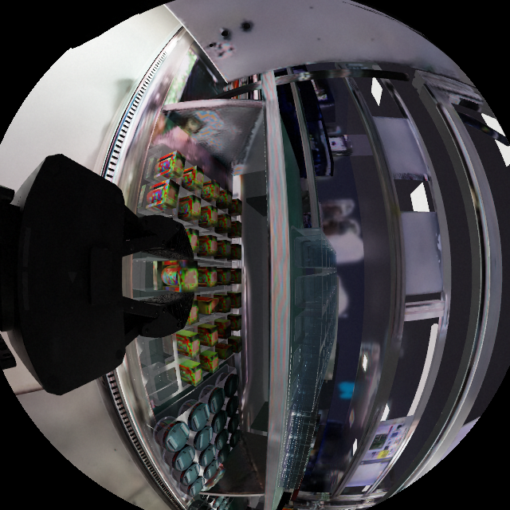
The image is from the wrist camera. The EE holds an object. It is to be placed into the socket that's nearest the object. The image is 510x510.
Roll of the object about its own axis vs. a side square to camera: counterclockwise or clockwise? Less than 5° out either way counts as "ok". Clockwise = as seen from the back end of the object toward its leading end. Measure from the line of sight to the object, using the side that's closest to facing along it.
ok
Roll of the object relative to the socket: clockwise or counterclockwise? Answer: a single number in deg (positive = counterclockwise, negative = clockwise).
2
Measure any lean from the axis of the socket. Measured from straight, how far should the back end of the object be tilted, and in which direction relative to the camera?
11°, away from the camera
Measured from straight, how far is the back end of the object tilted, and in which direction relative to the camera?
11°, toward the camera
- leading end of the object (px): (163, 275)
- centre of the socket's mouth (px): (158, 275)
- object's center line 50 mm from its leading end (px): (189, 276)
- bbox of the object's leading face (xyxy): [152, 264, 174, 286]
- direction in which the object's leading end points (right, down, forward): [-0.86, 0.06, 0.51]
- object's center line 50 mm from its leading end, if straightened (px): (195, 276)
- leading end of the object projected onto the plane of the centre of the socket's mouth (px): (161, 275)
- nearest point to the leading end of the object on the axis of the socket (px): (160, 275)
